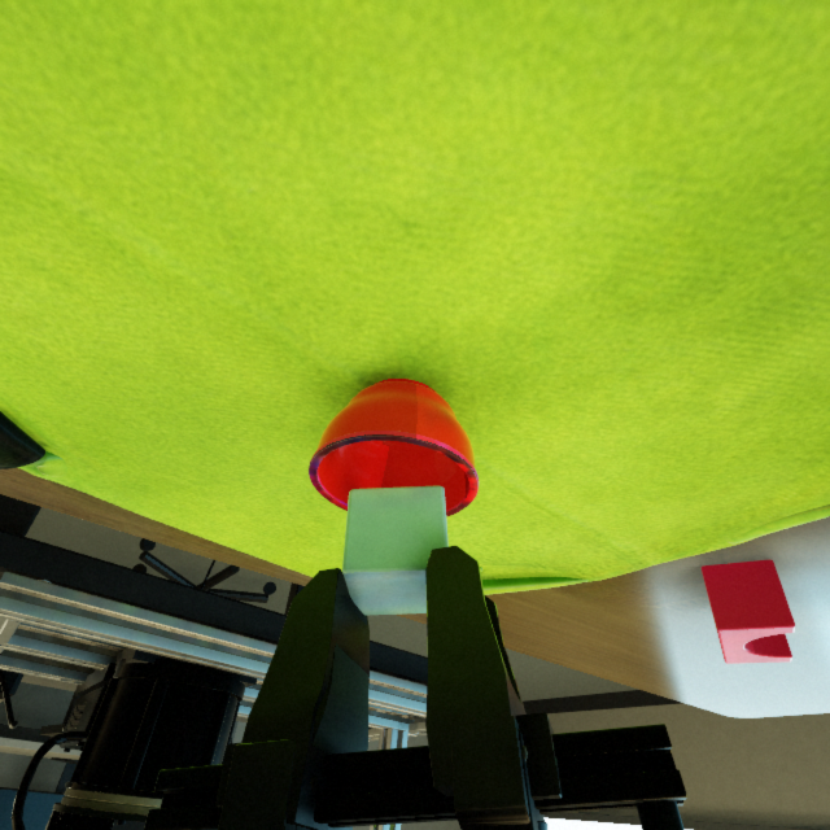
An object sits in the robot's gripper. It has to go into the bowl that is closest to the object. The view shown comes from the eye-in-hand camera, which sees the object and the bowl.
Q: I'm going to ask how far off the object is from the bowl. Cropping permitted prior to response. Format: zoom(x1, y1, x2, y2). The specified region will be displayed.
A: zoom(240, 410, 550, 720)
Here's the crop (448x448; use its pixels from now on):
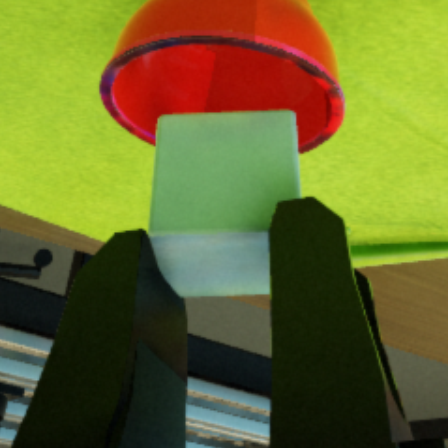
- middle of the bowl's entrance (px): (221, 108)
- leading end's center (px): (230, 146)
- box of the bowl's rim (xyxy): [111, 45, 332, 158]
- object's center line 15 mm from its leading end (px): (230, 220)
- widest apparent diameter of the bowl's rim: 221 px
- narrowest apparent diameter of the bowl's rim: 110 px
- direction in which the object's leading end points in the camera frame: [-0.02, -0.72, 0.69]
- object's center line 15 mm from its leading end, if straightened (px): (221, 224)
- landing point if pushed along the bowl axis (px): (234, 110)
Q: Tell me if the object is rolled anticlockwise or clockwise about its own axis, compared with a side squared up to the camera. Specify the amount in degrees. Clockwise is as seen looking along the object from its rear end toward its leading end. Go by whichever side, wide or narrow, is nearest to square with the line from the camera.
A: 4° anticlockwise
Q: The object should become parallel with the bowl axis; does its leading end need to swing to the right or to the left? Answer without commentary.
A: right
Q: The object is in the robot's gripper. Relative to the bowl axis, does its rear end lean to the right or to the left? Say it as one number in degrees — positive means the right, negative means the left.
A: 5
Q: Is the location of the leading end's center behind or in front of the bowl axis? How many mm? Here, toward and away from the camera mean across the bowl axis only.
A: 0.2 mm behind
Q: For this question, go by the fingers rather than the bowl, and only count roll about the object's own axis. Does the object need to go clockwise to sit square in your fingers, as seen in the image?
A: No
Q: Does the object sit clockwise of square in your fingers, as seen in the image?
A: Yes
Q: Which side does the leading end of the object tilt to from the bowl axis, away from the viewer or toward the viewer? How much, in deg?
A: 7° away
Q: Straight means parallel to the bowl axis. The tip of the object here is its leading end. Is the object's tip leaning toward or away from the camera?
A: It's leaning away from the camera.
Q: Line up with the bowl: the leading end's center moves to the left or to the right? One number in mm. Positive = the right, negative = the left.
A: -2.5
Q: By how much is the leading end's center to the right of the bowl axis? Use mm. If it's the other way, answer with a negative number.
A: 2.5
